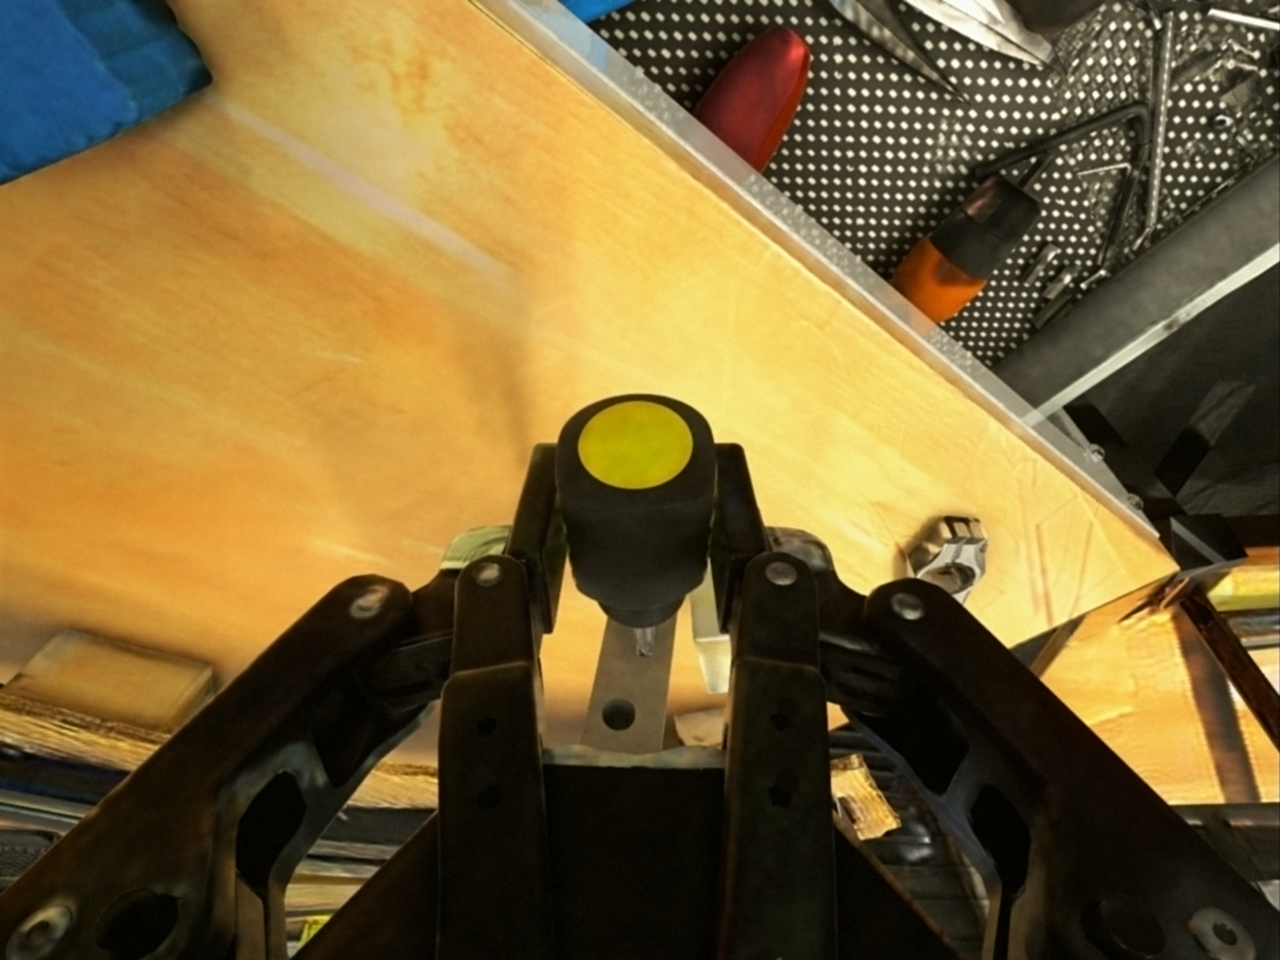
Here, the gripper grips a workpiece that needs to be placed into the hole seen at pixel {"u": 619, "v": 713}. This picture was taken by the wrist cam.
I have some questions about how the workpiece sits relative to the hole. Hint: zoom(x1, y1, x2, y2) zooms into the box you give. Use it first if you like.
zoom(510, 530, 730, 750)
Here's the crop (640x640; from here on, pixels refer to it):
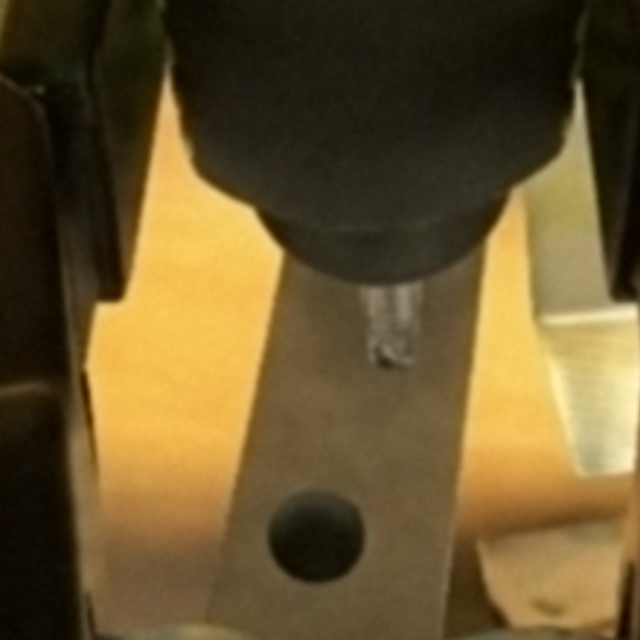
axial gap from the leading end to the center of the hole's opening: 4.9 mm
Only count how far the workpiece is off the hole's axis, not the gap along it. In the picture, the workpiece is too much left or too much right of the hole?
Too much right
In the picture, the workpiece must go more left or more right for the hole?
More left
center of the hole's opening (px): (317, 535)
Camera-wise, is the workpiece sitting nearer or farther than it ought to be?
farther
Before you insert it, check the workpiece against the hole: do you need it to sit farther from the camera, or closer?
Closer
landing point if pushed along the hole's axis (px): (392, 388)
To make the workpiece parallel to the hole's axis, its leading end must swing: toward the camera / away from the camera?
toward
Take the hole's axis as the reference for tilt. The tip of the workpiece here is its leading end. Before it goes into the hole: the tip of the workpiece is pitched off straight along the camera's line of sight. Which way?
Away from the lens
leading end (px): (395, 365)
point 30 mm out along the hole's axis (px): (329, 384)
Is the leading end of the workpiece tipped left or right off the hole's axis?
right
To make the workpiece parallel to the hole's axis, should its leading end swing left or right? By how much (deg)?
left, 4°
